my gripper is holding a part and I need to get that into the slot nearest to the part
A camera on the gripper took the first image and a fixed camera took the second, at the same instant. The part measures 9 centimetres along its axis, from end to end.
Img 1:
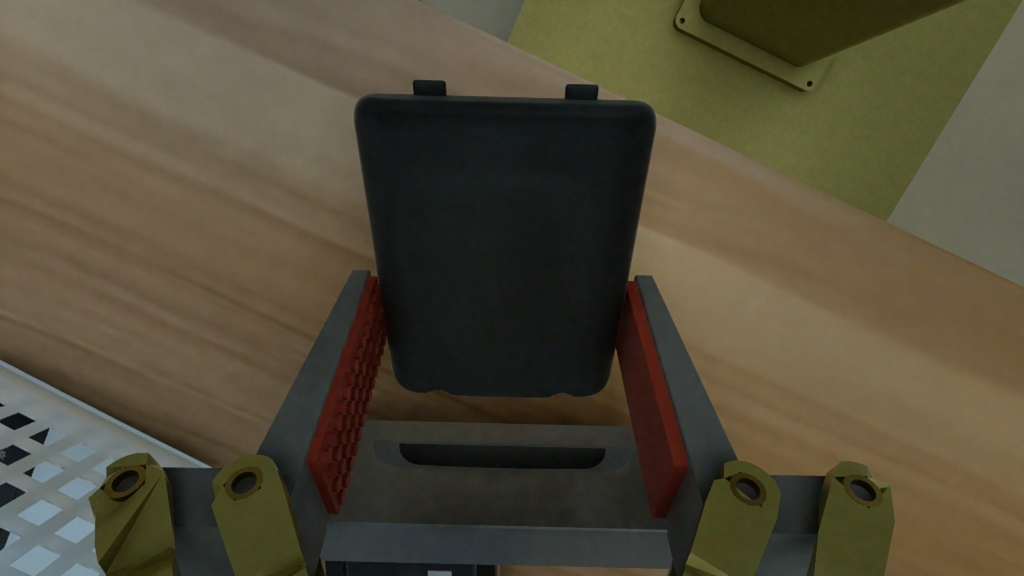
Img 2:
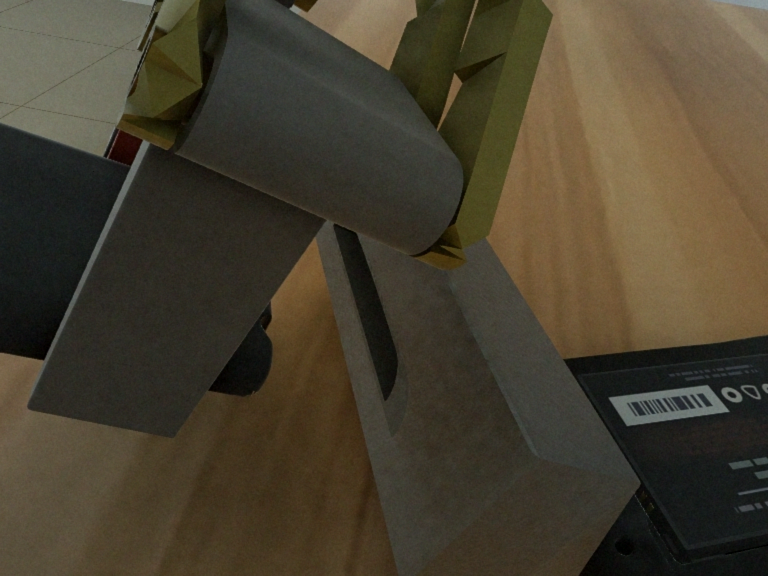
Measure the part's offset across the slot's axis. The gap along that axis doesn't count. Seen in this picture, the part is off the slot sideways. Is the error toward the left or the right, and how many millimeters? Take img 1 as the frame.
Toward the left, 0.8 mm

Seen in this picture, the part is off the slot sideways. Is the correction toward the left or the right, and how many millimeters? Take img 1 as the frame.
Toward the right, 0.8 mm

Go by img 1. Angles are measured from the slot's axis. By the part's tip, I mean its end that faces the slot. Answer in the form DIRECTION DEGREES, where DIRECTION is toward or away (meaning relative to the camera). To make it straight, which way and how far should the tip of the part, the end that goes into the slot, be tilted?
away 4

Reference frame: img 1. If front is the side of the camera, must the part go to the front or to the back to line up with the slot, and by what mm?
To the front, 7.9 mm.
